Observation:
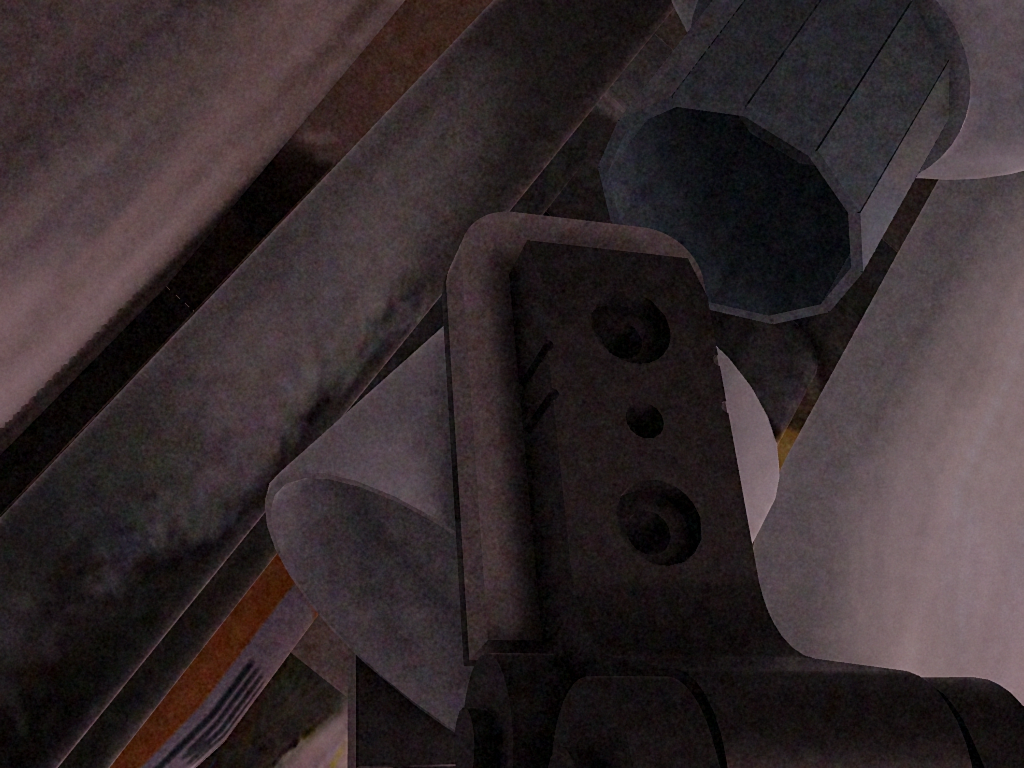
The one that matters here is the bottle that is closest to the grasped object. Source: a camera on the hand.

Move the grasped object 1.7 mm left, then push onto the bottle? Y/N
No. Swing the grasped object's back end 4° right and 2° away from the camera, pivoting on its leading end. Then make that move, and push it straight on.
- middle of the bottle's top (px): (725, 217)
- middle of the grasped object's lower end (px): (619, 406)
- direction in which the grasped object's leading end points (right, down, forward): [0.56, -0.65, 0.52]
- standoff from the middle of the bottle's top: 29.7 mm
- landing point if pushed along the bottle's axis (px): (735, 228)
